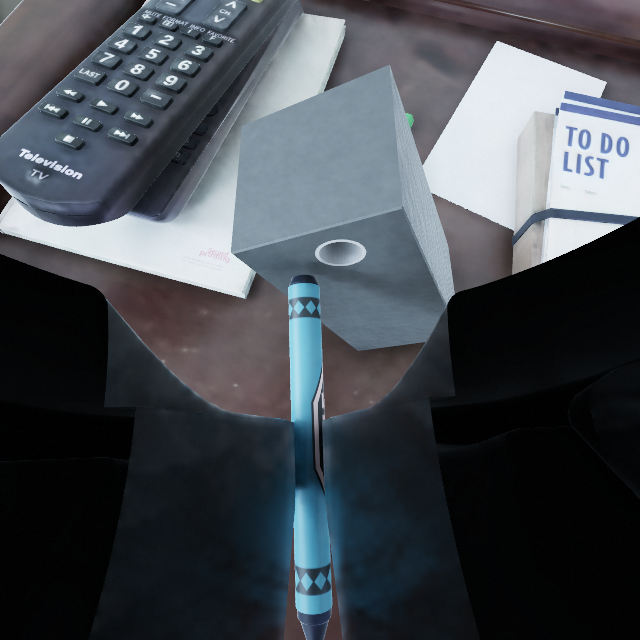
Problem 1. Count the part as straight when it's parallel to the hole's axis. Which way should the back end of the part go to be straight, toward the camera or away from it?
Toward the camera, by 9°.
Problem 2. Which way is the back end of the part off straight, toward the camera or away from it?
Away from the camera, by 9°.
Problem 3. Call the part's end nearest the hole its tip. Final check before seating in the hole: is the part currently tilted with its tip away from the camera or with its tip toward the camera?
It is tilted with its tip 9° toward the camera.
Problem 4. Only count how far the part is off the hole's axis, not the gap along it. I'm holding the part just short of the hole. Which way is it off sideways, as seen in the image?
Left.
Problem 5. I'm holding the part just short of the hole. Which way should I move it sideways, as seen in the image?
Right.
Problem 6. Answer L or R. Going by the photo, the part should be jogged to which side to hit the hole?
R
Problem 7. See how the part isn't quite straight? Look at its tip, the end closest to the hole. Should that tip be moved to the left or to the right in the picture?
Right
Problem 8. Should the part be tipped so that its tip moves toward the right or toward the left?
Its tip should move toward the right.
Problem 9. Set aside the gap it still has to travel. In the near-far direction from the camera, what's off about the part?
It's too far from the camera.
